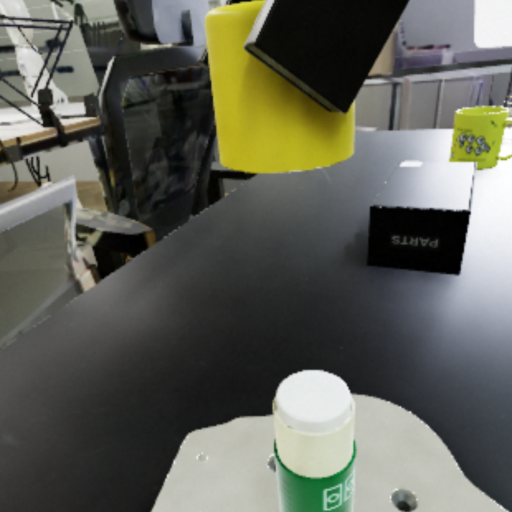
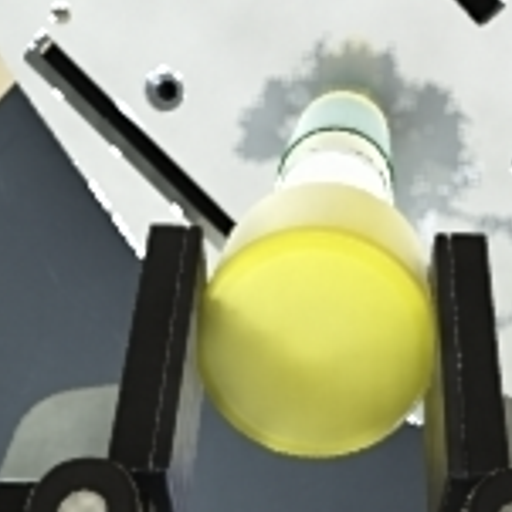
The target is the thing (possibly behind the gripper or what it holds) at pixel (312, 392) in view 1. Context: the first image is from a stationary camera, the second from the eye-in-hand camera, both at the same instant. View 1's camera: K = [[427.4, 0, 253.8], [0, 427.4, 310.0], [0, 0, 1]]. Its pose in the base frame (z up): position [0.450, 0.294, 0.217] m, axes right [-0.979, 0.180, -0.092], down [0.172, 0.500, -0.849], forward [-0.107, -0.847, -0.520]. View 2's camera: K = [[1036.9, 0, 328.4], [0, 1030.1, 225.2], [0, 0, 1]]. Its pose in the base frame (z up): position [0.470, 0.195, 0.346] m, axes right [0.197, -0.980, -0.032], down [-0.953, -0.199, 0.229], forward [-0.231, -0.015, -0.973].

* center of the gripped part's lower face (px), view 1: (286,156)
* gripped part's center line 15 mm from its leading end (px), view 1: (282,85)
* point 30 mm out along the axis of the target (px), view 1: (310,316)
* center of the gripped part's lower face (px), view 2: (323,280)
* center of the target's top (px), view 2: (332,206)
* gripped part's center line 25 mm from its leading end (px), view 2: (316,336)
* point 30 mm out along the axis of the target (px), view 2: (327,238)
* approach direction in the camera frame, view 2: [0.03, -0.23, 0.97]
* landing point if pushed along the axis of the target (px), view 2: (336,185)
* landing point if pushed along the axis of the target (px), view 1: (298,395)
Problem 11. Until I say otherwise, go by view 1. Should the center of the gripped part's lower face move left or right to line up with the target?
right
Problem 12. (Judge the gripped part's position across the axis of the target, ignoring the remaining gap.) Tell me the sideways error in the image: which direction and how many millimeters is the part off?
Left, 4.8 mm
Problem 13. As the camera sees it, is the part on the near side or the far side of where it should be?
the near side
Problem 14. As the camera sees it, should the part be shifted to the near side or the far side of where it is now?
the far side
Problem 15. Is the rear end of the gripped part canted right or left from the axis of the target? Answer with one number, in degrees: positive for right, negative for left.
0.4
